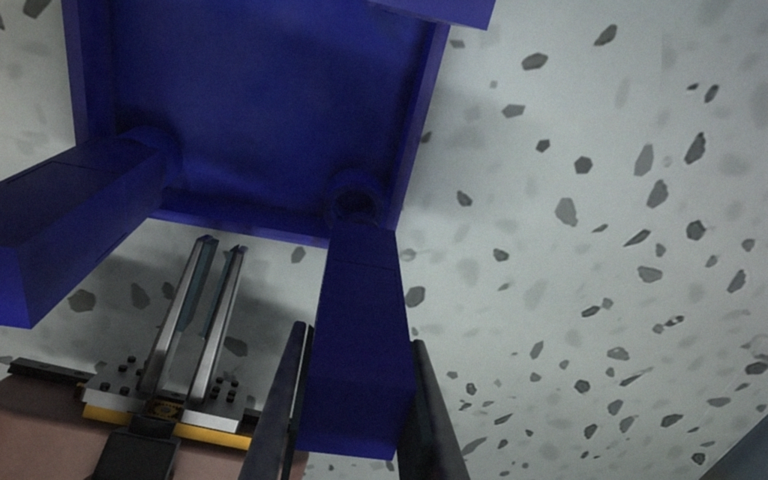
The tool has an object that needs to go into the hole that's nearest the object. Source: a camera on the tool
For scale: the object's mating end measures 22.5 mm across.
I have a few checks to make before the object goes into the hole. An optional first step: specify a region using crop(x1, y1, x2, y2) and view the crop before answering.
crop(290, 160, 440, 310)
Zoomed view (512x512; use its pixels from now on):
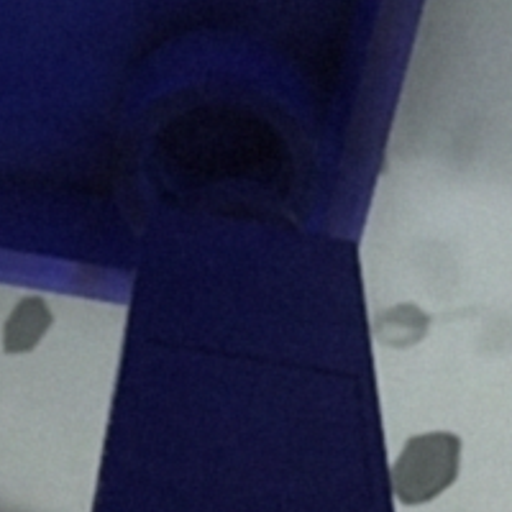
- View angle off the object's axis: 25.7 deg
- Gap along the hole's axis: 2.3 mm
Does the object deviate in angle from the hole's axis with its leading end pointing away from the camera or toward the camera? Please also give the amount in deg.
Away, 0.8 deg
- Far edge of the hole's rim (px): (213, 251)
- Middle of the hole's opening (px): (215, 179)
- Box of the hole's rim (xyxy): [136, 105, 295, 250]
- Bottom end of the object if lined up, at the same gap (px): (215, 185)
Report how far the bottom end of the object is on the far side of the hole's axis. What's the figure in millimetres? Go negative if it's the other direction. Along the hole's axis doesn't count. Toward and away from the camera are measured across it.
8.8
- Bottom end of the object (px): (234, 236)
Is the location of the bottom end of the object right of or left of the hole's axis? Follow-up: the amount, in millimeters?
Right, 3.2 mm
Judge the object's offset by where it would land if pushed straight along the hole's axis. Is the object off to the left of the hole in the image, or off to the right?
It's off to the right.
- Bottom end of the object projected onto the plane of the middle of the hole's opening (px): (234, 230)
